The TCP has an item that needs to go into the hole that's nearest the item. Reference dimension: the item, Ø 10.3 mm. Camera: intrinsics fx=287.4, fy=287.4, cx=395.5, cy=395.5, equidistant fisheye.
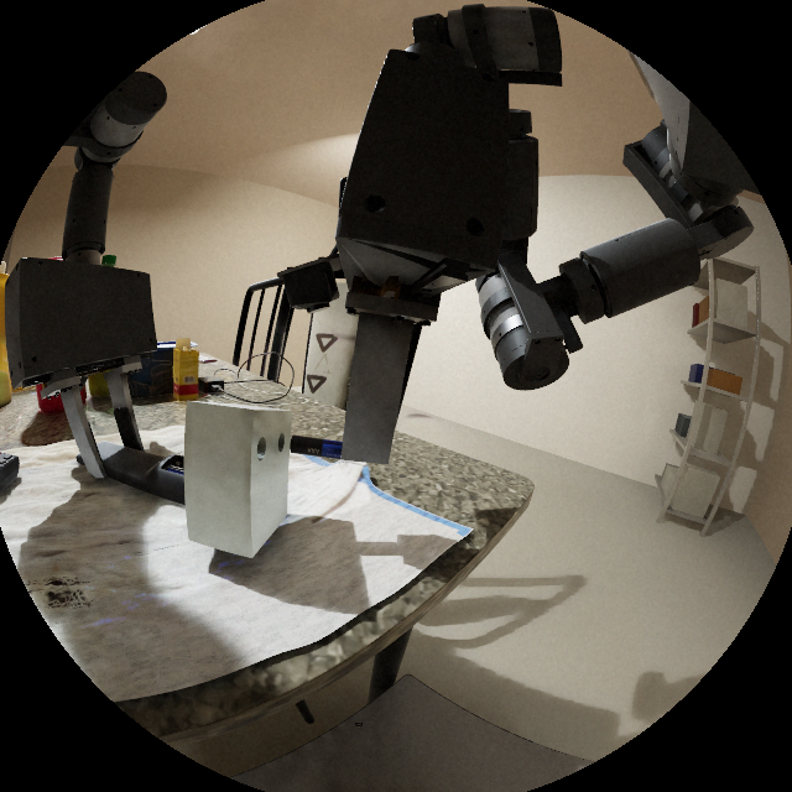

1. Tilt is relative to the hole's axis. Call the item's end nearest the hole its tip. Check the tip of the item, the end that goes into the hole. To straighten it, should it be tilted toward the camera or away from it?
Away from it
